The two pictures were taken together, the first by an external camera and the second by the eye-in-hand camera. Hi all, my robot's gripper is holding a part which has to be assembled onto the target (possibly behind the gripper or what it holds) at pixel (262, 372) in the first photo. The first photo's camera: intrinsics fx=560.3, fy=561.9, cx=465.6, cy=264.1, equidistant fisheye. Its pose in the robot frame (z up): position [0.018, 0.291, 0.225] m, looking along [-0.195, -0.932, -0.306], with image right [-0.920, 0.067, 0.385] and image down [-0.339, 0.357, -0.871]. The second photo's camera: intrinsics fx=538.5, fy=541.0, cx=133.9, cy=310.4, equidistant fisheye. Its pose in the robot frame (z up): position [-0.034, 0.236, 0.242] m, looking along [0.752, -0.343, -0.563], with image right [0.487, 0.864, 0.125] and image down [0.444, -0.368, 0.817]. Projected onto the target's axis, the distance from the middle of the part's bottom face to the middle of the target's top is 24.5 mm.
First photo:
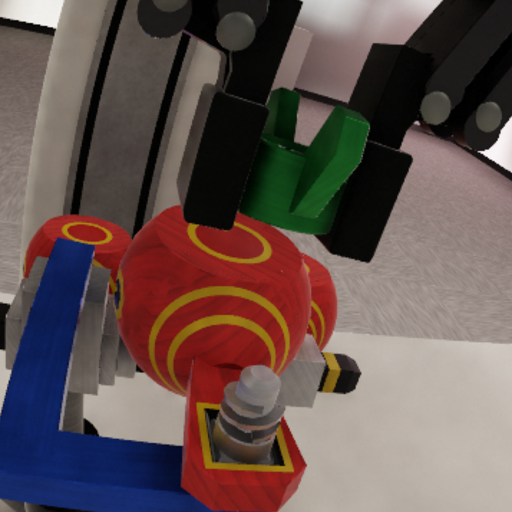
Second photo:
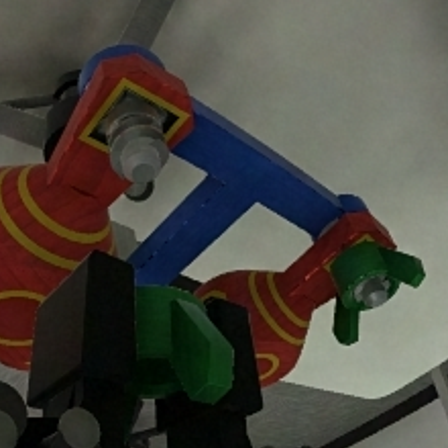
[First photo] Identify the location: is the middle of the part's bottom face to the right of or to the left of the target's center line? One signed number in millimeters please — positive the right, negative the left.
-4.8

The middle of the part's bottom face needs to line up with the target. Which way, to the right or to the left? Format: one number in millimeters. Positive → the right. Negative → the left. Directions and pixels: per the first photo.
4.8

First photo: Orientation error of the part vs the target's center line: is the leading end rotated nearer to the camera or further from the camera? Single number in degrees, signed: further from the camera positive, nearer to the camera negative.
-7.9

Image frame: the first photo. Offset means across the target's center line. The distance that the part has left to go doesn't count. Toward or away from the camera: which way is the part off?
Away from the camera

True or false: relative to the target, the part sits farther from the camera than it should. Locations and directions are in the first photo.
True

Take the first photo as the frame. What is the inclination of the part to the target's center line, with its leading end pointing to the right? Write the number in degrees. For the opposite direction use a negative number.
-0.3
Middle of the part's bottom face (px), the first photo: (276, 215)
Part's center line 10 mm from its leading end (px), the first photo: (296, 153)
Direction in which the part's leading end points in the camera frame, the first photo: [-0.36, 0.92, 0.18]
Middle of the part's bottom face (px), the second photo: (149, 313)
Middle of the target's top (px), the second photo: (143, 173)
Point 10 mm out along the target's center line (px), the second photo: (151, 213)
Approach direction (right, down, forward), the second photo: [-0.12, -0.82, 0.56]
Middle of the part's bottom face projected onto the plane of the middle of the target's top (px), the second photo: (131, 205)
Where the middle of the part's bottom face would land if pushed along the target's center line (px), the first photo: (240, 344)
